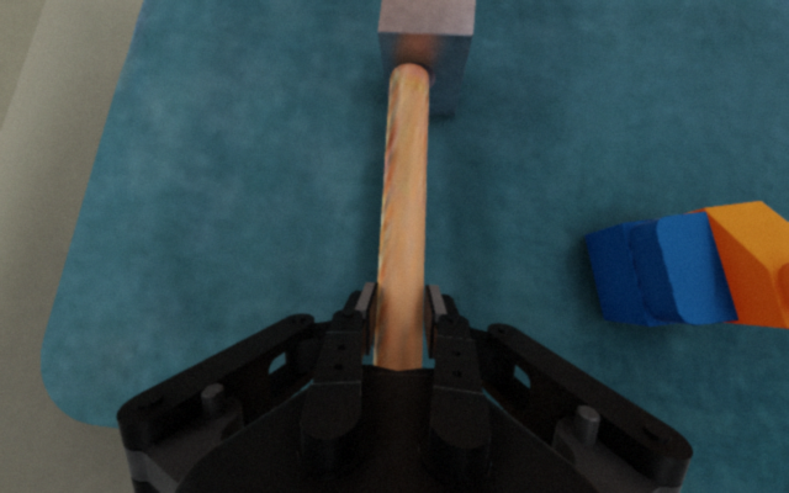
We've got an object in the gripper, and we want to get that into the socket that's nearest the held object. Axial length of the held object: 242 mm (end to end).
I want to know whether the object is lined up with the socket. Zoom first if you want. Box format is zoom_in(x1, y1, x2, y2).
zoom_in(290, 0, 530, 240)
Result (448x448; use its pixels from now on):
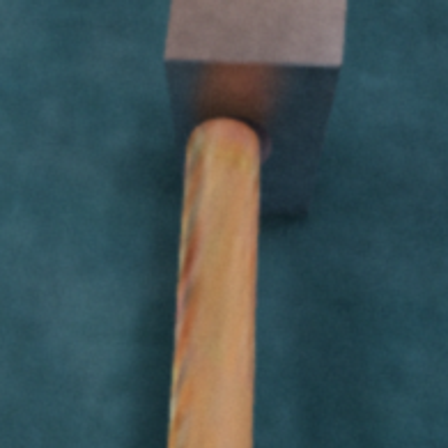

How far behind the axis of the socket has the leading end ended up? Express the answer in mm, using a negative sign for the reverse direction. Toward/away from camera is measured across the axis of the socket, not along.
-6.6

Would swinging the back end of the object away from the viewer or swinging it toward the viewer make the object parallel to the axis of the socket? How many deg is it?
4 degrees away

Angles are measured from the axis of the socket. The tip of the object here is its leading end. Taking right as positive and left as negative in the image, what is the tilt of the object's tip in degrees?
-3°

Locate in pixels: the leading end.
[223, 146]

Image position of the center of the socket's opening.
[234, 145]

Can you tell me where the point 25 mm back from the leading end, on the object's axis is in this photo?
[220, 207]

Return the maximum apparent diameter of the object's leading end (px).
72

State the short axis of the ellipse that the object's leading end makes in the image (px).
57

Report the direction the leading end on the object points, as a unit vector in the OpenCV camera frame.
[0.05, -0.97, 0.22]

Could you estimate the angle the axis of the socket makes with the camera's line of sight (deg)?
51

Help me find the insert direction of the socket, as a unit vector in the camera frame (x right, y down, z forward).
[0.11, -0.98, 0.15]

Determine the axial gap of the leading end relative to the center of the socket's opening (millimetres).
6.1

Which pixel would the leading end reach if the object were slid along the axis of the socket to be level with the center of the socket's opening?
[224, 131]

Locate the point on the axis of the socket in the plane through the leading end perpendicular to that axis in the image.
[232, 160]

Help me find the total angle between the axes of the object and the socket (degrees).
5
